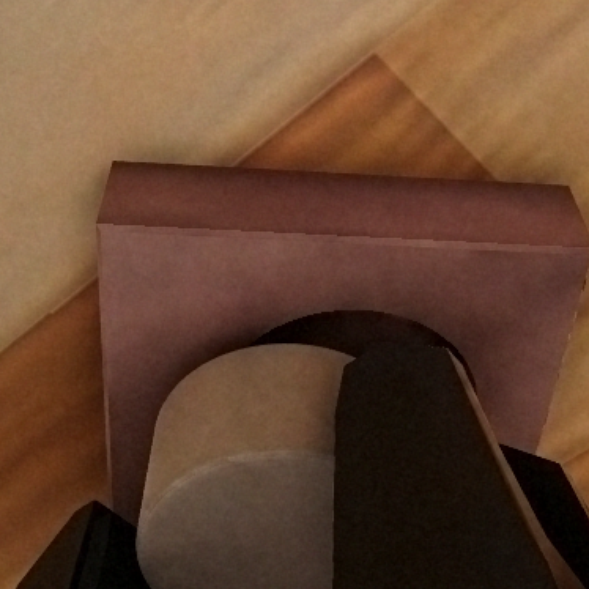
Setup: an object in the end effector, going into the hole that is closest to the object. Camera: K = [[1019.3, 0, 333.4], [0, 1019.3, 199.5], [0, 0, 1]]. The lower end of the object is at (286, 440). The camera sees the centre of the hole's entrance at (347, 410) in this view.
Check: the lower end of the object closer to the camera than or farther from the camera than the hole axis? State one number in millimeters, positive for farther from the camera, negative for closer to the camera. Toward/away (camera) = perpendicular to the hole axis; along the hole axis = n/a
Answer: 0
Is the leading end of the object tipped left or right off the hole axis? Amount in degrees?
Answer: right, 1 degree
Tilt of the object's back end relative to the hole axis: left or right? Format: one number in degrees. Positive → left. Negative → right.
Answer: 1
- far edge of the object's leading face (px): (292, 527)
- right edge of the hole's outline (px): (477, 405)
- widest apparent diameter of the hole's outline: 260 px
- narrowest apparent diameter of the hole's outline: 187 px
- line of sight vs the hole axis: 45 degrees
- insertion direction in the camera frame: [-0.04, -0.55, 0.83]
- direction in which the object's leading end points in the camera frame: [-0.02, -0.54, 0.84]
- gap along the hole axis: 3 mm
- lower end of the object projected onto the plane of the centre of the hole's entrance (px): (286, 415)
